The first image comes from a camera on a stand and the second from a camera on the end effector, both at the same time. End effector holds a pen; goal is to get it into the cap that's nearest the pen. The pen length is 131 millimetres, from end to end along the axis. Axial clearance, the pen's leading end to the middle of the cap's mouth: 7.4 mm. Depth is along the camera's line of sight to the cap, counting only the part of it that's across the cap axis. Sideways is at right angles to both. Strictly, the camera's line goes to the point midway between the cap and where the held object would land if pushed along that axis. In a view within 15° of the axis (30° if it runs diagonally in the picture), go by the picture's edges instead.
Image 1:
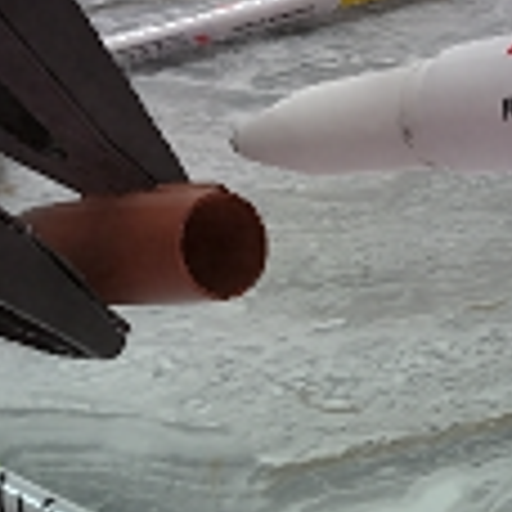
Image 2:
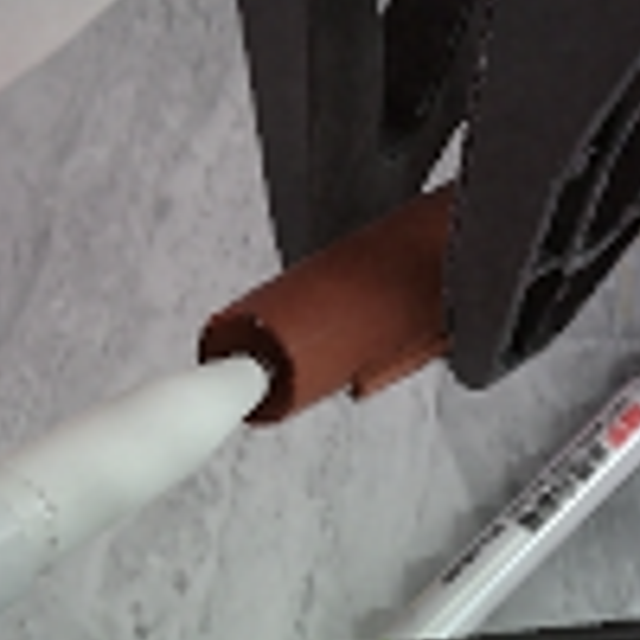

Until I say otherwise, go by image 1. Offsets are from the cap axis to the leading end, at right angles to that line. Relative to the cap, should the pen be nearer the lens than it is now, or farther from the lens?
Farther

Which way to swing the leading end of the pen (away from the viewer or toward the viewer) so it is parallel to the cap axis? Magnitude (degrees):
away, 1 degree

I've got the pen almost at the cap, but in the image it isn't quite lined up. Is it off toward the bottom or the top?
top

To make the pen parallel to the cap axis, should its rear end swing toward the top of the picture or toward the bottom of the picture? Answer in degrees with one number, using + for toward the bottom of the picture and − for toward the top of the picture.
0

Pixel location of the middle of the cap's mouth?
(223, 245)

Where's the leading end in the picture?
(235, 143)

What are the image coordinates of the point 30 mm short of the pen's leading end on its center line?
(454, 111)

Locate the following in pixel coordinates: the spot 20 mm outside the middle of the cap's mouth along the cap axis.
(348, 239)

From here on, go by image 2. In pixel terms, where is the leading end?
(267, 366)

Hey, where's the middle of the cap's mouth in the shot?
(245, 369)

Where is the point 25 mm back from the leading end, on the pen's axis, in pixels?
(47, 498)

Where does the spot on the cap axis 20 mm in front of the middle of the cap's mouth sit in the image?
(85, 462)

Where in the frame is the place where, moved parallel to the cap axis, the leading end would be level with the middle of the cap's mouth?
(324, 333)

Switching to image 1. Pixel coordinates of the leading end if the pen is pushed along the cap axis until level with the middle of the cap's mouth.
(193, 149)
